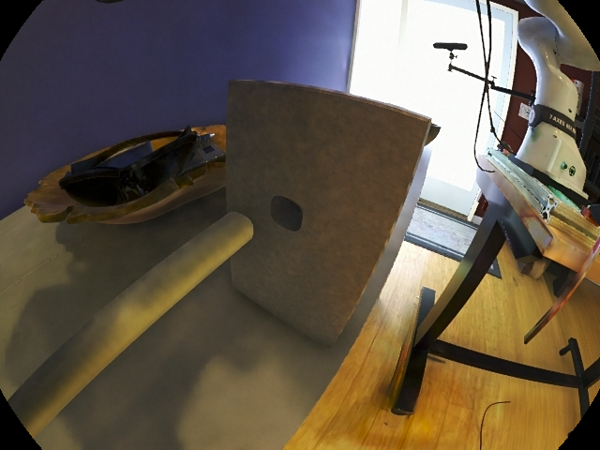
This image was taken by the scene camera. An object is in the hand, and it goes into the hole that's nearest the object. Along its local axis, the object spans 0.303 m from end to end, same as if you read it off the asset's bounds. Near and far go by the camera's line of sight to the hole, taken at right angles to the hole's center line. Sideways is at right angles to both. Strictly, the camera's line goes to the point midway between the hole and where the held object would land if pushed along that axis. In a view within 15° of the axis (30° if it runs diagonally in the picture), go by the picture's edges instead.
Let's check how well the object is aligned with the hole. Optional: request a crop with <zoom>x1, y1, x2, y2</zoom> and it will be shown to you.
<zoom>160, 130, 340, 310</zoom>
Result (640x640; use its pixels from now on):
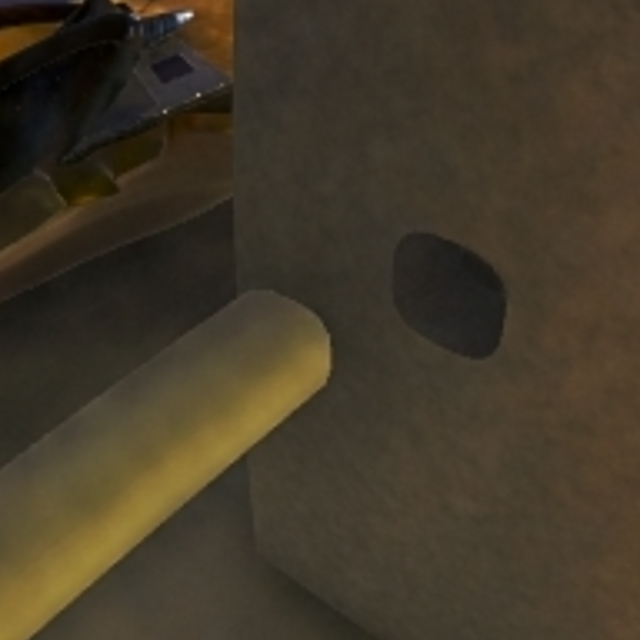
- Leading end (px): (293, 332)
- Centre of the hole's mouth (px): (446, 296)
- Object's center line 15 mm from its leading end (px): (178, 421)
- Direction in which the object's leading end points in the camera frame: [0.50, -0.50, 0.71]
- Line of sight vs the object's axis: 55°
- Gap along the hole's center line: 0.0127 m
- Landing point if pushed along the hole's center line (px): (378, 280)
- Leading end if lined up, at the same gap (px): (362, 353)
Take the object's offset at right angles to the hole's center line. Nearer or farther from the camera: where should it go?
nearer
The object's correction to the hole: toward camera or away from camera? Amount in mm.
Toward camera, 7.1 mm.
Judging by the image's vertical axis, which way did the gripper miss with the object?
Up
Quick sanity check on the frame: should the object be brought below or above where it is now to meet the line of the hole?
Below
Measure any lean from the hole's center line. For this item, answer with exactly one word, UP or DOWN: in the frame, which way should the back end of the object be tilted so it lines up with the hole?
UP
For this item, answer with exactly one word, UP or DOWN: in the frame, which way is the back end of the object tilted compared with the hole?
DOWN
